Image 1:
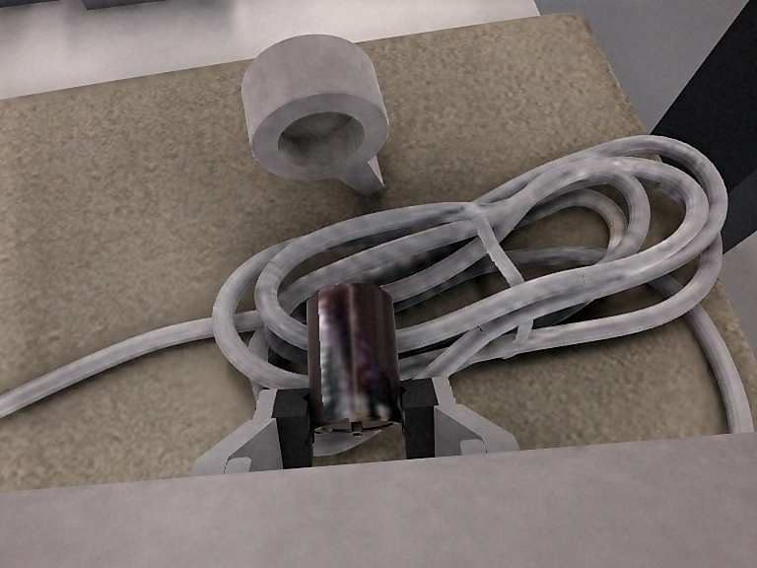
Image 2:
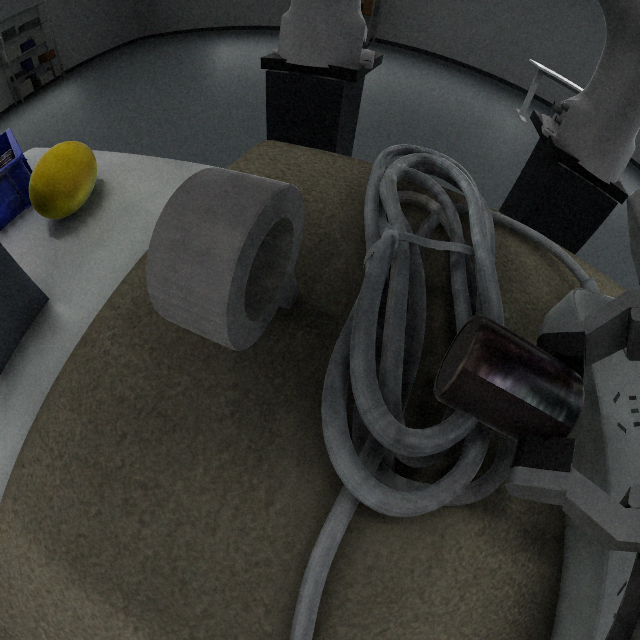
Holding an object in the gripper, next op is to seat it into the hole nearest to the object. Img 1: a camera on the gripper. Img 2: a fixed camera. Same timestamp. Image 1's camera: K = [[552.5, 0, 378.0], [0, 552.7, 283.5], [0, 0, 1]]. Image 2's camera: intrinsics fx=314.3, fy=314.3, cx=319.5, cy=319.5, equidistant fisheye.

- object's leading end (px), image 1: (349, 297)
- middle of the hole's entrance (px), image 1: (321, 141)
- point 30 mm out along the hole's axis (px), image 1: (338, 215)
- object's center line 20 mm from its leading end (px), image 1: (353, 358)
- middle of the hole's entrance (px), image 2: (271, 270)
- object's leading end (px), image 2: (455, 354)
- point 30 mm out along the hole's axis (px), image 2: (373, 306)
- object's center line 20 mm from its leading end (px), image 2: (509, 384)
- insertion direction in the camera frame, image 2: [-0.93, -0.35, 0.12]
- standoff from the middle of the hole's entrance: 57 mm
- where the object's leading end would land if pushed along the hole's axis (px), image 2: (269, 285)
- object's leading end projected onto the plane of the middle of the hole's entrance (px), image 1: (317, 151)
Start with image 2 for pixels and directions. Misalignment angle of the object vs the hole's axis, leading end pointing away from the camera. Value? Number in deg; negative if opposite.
+5
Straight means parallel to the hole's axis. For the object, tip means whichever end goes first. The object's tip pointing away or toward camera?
away
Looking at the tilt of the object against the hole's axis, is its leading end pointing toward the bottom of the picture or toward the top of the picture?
up
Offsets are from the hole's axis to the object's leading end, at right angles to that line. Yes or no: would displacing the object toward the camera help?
Yes
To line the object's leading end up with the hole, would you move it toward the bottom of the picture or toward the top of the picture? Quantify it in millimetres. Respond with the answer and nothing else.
4 mm up
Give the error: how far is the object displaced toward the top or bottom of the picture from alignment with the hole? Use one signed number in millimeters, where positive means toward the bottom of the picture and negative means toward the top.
+4 mm
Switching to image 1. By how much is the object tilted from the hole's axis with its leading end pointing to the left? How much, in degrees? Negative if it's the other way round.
-8
